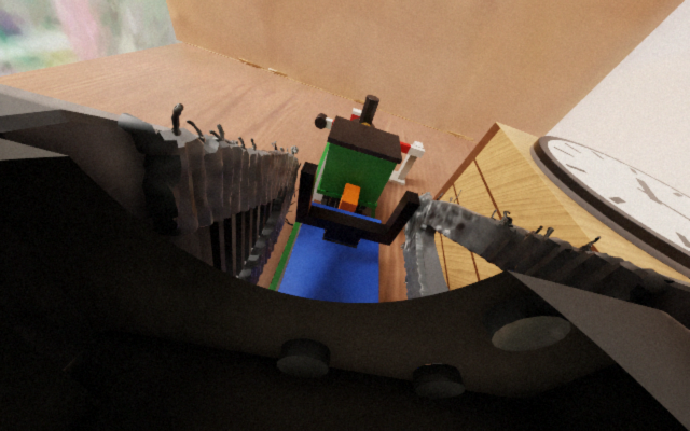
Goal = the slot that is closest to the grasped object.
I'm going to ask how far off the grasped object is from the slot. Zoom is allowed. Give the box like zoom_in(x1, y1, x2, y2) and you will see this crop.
zoom_in(250, 170, 390, 310)
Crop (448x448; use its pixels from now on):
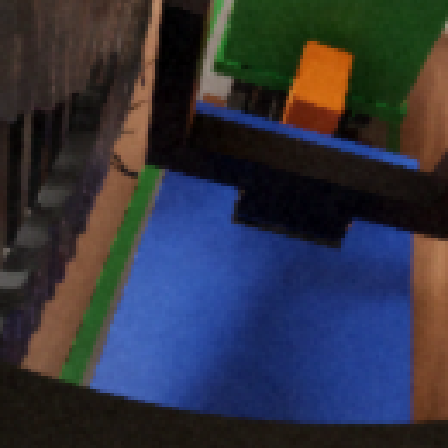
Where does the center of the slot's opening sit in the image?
(290, 213)
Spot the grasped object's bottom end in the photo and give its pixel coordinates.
(289, 216)
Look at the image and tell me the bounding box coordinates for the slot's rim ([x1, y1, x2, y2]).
[236, 183, 340, 244]
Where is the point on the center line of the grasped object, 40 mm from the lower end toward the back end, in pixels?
(354, 56)
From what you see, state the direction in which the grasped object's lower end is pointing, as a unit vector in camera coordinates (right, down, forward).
[-0.24, 0.64, 0.72]
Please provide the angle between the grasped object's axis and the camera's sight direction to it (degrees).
37.3°
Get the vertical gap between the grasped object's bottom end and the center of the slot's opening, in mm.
14.6 mm
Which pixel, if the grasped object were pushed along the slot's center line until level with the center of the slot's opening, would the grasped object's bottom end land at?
(272, 256)
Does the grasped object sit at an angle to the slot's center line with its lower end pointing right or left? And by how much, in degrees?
Right, 0.6°
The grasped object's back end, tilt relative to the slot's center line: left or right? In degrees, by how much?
Left, 0.6°
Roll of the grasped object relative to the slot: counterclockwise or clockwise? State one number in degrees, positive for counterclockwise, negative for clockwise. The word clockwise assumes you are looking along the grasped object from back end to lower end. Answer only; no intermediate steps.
-0.3
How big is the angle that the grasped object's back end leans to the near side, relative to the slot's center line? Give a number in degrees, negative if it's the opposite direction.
0.0
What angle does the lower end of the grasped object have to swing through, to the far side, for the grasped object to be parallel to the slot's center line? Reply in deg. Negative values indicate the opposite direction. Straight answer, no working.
0.0
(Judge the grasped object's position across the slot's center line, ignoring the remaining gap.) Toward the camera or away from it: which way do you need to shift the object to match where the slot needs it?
Away
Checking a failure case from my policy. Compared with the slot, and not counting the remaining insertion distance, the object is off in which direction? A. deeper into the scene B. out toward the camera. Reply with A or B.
B
